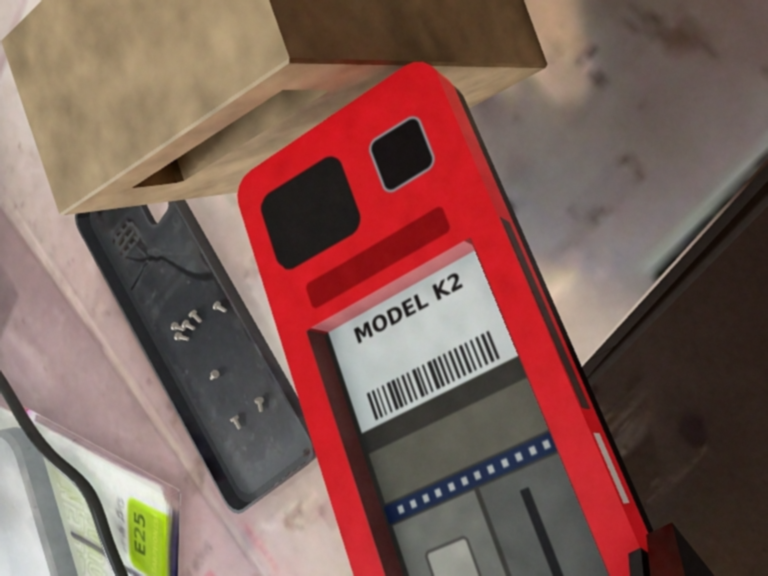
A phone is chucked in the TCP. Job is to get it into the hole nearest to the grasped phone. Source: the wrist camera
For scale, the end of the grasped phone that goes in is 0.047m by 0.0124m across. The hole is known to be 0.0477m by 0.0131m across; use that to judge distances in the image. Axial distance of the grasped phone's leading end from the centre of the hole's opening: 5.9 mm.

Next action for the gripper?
Tilt the phone's tail end 18.4 degrees further from the camera, pivoting on its leading end. Twist it 14.2 degrees anticlockwise, as seen from its tail end. Move the phone 21.9 mm to the left and 2.2 mm further from the camera. Then guide it straight in.
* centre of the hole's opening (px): [226, 141]
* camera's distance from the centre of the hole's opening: 18.5 cm
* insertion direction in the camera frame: [-0.33, -0.94, 0.05]
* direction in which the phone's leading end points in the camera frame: [-0.32, -0.88, 0.36]
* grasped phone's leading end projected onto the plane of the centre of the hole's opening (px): [332, 102]
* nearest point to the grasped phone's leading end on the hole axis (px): [235, 169]
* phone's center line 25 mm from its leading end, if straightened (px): [385, 252]
